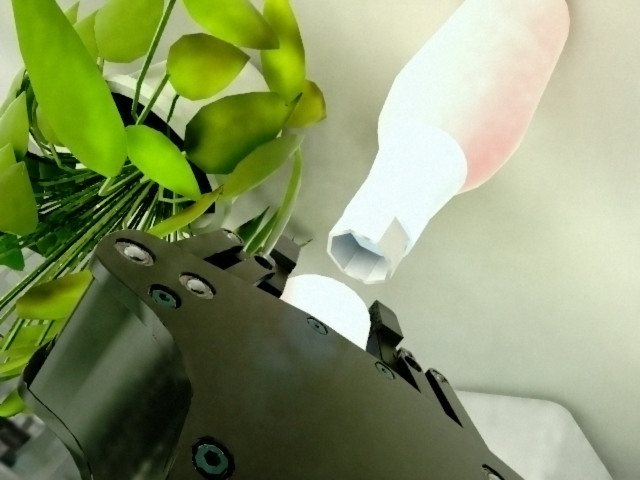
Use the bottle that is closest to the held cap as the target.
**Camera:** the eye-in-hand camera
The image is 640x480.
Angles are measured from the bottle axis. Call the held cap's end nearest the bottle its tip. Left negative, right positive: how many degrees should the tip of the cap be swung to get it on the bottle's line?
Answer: 9.3°
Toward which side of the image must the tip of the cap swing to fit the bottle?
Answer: Right
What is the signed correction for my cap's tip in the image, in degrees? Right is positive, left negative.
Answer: 9.3°
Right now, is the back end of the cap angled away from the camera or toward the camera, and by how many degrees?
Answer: Toward the camera, 20.7 degrees
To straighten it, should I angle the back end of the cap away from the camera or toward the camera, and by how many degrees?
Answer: Away from the camera, 20.7 degrees
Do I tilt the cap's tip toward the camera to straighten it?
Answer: Yes.
